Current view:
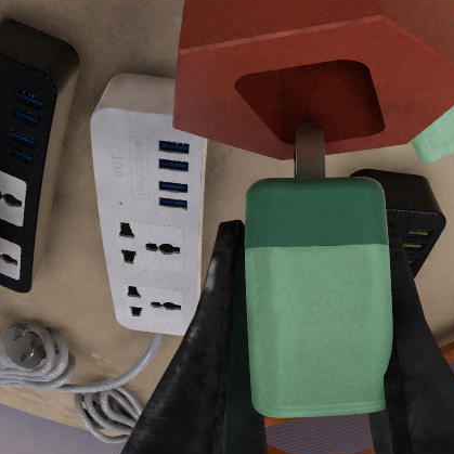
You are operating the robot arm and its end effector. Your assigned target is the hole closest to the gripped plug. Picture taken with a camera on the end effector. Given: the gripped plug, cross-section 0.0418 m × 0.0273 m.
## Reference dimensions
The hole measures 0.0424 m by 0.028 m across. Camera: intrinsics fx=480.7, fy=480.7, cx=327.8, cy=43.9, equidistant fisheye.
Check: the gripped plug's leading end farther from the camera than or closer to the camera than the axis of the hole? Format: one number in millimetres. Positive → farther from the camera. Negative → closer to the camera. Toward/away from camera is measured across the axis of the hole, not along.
+6.5

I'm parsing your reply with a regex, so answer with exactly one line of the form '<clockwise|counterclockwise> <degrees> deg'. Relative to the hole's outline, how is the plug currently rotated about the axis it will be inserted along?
clockwise 18 deg

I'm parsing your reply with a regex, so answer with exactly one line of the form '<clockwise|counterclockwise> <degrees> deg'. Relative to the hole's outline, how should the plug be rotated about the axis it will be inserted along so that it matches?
counterclockwise 18 deg

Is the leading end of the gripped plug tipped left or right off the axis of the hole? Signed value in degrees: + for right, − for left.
+1

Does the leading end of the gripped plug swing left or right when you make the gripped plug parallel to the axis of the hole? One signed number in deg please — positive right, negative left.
-1

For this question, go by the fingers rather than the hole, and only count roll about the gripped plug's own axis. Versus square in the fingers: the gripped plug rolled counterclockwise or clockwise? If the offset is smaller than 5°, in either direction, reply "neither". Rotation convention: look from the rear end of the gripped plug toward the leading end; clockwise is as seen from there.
Clockwise

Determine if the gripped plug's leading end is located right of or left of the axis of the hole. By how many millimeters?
2.7 mm left

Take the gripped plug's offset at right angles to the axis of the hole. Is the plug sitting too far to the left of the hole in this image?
Yes

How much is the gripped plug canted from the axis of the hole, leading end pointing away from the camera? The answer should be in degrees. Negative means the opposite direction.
-1

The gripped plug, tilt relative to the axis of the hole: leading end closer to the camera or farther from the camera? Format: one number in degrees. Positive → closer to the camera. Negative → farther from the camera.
+1

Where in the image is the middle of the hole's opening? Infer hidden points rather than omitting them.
(318, 110)

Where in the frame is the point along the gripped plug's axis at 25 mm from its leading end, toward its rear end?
(311, 236)

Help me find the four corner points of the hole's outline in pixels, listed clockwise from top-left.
(225, 77), (365, 55), (387, 133), (285, 147)

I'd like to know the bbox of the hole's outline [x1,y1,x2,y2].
[225, 55, 387, 147]

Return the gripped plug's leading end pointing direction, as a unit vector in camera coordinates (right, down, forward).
[-0.05, -0.86, 0.52]

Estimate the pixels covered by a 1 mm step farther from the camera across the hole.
1.8

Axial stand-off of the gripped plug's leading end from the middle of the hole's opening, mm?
2.9 mm

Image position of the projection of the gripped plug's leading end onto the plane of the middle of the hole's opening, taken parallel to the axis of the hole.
(306, 121)
